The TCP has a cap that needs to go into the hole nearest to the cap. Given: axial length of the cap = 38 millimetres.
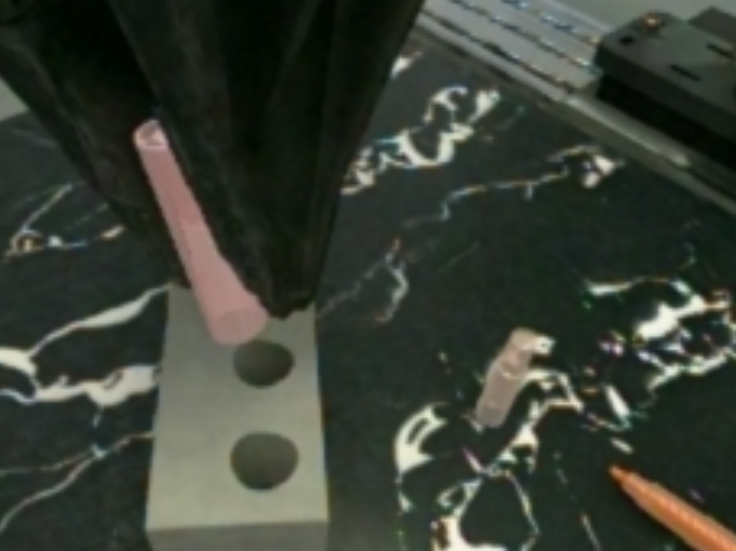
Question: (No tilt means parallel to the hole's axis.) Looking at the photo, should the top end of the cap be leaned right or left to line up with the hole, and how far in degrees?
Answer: Right, 11°

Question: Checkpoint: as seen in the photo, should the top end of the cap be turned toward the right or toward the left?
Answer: right

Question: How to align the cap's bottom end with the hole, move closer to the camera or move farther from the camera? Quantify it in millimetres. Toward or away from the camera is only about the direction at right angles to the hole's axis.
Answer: farther, 6.1 mm

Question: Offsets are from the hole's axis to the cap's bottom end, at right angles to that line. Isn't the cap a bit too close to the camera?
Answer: Yes

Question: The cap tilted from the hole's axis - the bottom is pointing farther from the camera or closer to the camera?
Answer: closer

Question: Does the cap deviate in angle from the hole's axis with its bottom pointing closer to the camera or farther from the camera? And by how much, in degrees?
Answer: closer, 9°
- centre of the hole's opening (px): [262, 362]
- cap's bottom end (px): [238, 324]
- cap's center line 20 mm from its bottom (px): [209, 236]
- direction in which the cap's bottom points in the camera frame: [0.09, 0.66, 0.75]
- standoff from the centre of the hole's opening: 19.5 mm
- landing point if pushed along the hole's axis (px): [243, 384]
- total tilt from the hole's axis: 14°
